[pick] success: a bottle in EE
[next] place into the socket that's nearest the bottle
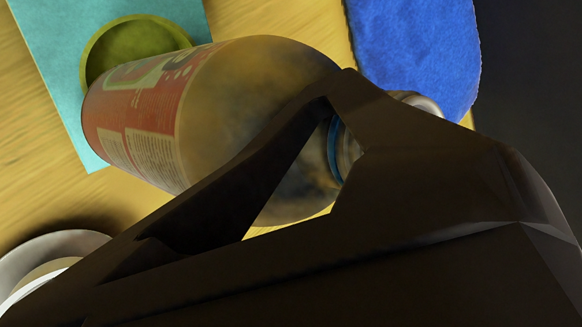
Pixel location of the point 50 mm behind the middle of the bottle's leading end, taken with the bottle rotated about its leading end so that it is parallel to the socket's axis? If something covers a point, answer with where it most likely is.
x=172, y=140

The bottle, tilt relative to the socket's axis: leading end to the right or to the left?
Left

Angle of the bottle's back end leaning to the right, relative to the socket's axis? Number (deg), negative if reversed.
4

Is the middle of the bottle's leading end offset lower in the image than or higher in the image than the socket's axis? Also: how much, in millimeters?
Lower, 19.5 mm

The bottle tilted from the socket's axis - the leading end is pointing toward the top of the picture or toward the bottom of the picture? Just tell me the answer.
Down

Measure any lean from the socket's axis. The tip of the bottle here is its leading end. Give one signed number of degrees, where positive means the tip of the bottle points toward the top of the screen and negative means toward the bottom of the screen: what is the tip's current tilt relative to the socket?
-11

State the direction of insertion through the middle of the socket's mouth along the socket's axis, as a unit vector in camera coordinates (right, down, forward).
[-0.63, -0.25, 0.73]

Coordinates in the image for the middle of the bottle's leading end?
x=143, y=116

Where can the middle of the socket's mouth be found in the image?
x=147, y=74

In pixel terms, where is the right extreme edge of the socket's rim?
x=199, y=67

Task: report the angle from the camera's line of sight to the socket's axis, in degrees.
18°
